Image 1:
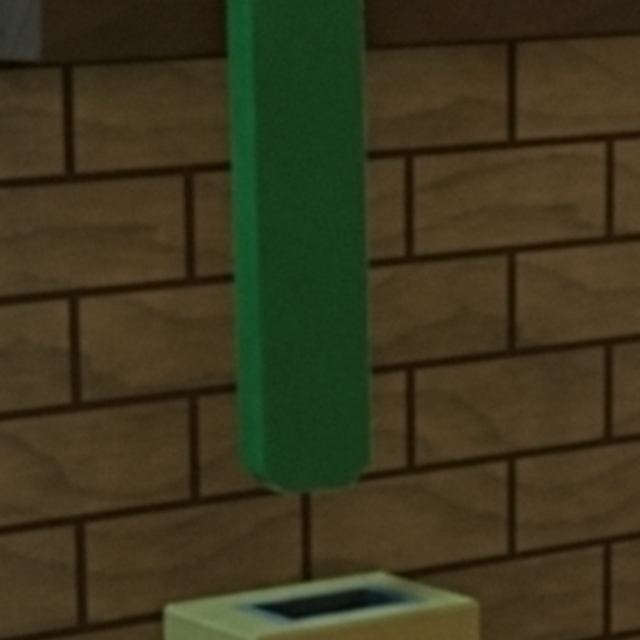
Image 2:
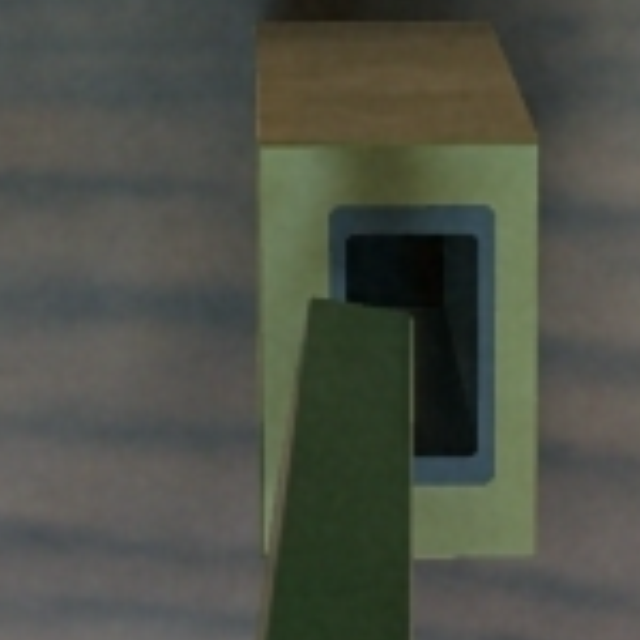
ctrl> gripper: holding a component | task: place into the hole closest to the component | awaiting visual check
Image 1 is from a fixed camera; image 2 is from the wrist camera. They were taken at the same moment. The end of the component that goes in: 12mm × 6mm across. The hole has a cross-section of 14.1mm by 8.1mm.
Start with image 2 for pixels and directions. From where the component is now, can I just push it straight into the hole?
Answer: Not yet. Swing the component's tail end 3° right, pivoting on its leading end. Twist it 10° counterclockwise, as seen from its tail end. Shift the component 4.3 mm right and 1.0 mm to the far side. Then slide it straight in.
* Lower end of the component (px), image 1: (306, 487)
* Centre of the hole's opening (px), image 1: (329, 603)
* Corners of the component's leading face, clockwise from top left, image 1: (248, 487), (339, 480), (364, 487), (272, 494)
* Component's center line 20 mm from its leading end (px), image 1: (301, 286)
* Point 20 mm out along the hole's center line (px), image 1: (327, 404)
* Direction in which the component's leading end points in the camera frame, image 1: [0.03, 0.99, 0.15]
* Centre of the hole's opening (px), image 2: (412, 346)
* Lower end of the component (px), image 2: (344, 394)
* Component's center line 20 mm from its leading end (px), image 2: (336, 501)
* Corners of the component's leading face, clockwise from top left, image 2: (307, 301), (411, 320), (381, 486), (278, 468)
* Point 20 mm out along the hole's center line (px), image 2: (431, 449)
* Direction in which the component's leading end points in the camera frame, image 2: [0.05, -0.14, 0.99]
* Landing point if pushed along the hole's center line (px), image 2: (339, 341)
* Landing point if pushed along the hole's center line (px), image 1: (308, 595)
